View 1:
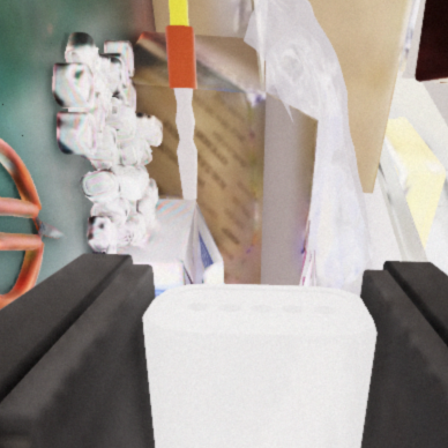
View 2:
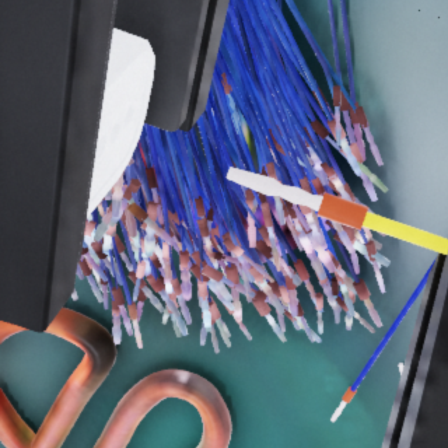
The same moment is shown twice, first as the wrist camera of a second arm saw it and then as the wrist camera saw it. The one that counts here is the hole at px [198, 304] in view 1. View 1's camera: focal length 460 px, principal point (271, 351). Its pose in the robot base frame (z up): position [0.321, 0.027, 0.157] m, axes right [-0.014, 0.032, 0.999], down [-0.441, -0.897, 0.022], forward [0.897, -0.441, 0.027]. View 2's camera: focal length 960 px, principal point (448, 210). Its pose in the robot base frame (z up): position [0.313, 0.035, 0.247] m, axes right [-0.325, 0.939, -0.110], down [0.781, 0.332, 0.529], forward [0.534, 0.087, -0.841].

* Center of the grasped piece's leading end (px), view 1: (190, 198)
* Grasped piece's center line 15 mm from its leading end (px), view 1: (181, 56)
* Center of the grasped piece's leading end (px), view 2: (228, 172)
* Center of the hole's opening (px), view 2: (131, 115)
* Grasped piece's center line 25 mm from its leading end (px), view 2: (419, 237)
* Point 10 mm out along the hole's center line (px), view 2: (212, 144)
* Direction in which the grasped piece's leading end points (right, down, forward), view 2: [-0.94, -0.32, -0.10]
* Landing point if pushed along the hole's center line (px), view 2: (130, 138)
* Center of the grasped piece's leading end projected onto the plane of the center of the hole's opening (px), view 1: (194, 294)
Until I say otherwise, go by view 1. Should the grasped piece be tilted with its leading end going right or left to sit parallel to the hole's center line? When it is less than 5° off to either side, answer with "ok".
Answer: ok
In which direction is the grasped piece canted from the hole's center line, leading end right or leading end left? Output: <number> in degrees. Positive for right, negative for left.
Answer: 1
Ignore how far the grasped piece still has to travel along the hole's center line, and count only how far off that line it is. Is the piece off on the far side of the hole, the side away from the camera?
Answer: Yes
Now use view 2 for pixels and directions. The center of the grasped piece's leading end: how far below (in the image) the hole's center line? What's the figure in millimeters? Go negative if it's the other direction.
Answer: 3
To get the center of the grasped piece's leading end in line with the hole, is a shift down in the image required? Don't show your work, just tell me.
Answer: No
